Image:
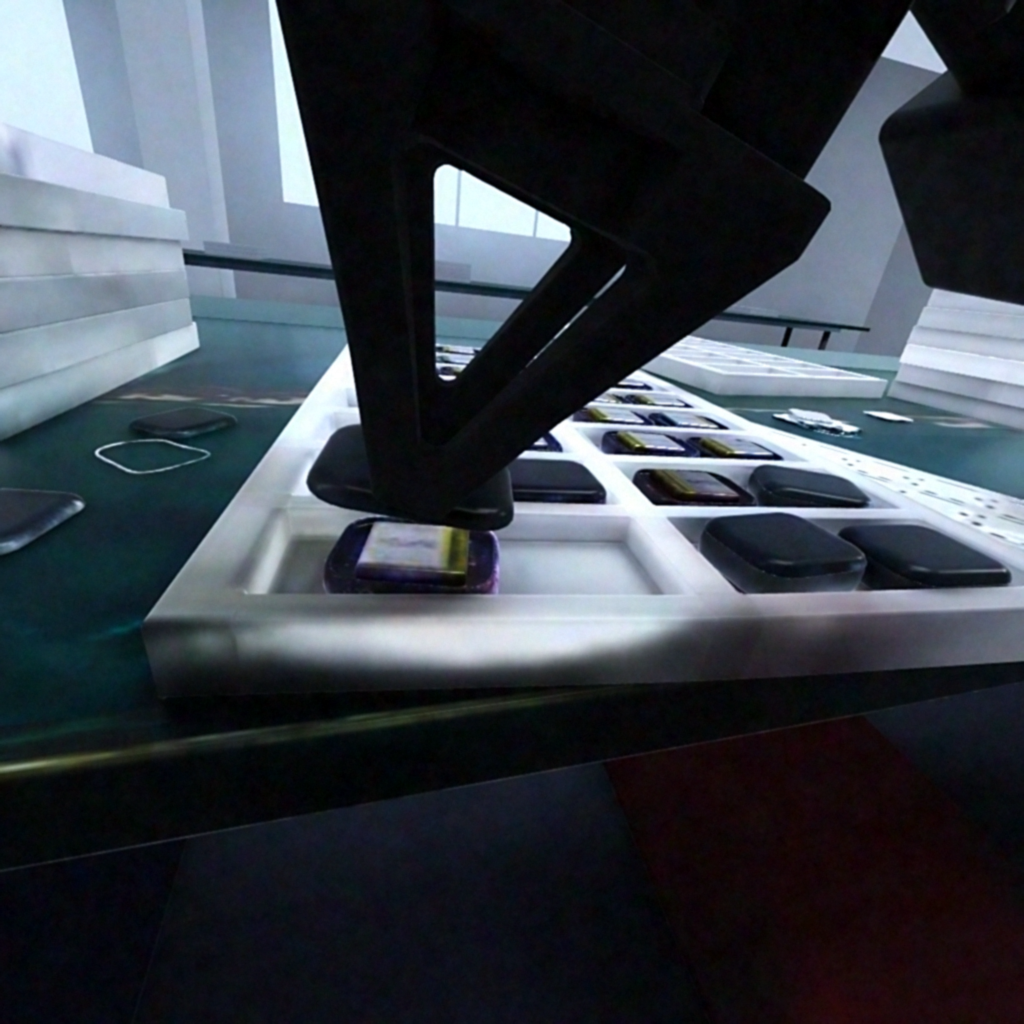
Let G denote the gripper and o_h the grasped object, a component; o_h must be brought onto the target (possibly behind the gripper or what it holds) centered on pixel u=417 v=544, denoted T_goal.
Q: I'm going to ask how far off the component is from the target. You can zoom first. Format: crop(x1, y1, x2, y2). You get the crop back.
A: crop(230, 360, 530, 660)
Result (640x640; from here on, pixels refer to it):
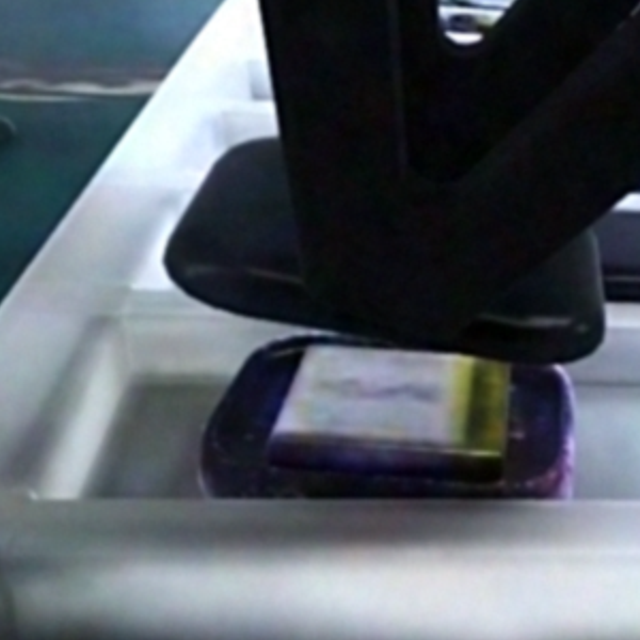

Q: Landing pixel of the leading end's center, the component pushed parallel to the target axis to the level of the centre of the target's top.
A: (396,445)

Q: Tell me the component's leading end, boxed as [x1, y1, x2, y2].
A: [134, 139, 612, 382]

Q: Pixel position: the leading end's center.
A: (401,249)

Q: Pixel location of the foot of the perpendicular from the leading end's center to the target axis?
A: (404,209)

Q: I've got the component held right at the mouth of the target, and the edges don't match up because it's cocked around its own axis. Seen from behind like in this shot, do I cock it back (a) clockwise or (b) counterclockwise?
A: a

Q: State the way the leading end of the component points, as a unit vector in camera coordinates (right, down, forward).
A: [-0.25, 0.83, 0.50]

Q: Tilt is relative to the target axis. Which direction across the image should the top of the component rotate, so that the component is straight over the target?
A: Left

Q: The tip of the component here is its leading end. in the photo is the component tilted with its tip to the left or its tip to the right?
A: left

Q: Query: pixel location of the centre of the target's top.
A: (399,392)

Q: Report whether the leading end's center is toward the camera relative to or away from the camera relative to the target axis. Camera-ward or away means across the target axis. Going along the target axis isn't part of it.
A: Toward

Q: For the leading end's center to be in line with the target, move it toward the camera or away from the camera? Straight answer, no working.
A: Away

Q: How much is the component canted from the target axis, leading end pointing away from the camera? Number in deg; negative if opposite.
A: 6.8

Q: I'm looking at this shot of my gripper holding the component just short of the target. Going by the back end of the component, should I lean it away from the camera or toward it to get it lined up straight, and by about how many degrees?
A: Away from the camera, 6.8°

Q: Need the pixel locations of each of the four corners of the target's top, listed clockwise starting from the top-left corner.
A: (306,339), (511,354), (506,454), (263,438)

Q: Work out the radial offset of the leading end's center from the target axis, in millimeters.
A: 13.1
